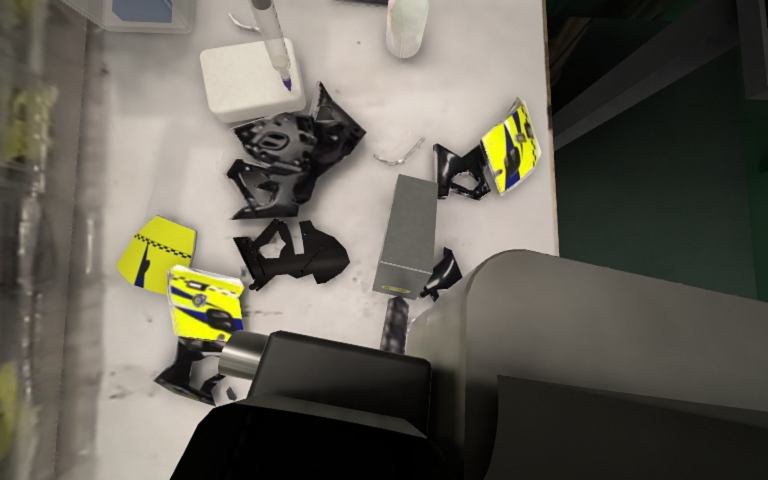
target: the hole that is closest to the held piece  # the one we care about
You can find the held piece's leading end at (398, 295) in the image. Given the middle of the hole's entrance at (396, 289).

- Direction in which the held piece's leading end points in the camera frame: [0.15, -0.83, 0.54]
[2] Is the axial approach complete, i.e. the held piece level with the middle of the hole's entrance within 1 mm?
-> Yes
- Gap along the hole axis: 0 mm
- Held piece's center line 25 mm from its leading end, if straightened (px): (392, 342)
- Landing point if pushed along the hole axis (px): (398, 295)
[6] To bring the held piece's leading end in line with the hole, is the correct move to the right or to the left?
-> Left
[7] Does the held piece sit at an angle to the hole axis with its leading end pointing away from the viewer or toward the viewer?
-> Toward
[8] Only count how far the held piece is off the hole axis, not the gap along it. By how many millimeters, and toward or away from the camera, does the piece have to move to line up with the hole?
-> 7 mm toward the camera.
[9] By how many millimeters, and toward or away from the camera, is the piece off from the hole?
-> 7 mm away from the camera.
